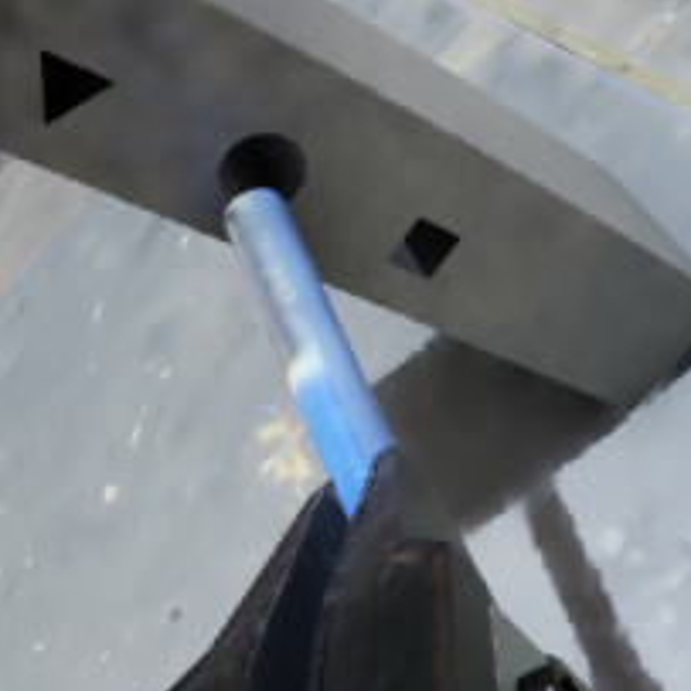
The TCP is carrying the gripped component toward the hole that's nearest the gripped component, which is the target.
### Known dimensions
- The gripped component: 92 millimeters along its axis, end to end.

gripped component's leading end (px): (253, 211)
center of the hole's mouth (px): (262, 174)
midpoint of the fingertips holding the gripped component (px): (374, 473)
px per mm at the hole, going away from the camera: 6.4
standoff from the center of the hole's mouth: 1.7 mm
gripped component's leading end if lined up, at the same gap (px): (265, 180)
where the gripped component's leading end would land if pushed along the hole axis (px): (251, 205)
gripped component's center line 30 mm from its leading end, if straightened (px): (313, 354)
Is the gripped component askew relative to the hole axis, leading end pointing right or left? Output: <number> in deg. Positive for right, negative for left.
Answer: 0
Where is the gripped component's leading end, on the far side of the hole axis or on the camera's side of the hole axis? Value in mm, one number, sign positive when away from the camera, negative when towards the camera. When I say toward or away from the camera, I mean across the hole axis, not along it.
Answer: 3.8
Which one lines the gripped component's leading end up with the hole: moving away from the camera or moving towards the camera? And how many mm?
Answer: towards, 3.8 mm
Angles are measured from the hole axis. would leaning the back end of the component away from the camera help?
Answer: no
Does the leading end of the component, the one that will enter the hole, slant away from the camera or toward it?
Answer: toward
